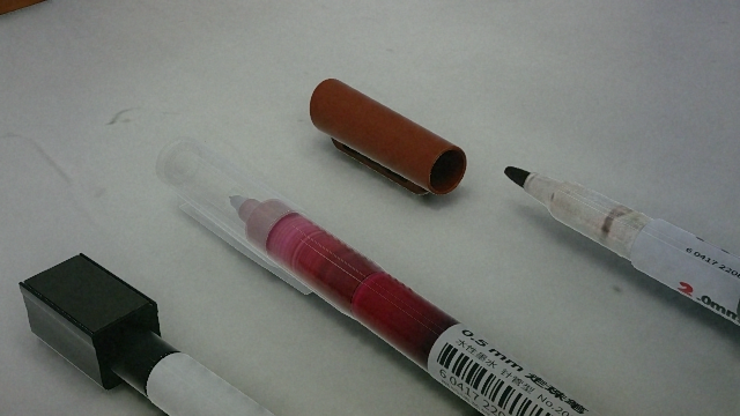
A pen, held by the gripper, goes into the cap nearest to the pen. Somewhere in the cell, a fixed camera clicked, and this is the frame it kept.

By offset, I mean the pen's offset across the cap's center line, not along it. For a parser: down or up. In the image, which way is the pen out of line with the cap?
up
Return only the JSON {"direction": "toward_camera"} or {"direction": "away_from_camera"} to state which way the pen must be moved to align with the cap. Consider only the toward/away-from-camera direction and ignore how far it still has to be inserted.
{"direction": "toward_camera"}
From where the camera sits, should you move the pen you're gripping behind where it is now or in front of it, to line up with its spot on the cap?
In front
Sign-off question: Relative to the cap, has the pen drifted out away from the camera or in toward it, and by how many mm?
Out away from the camera, 5.1 mm
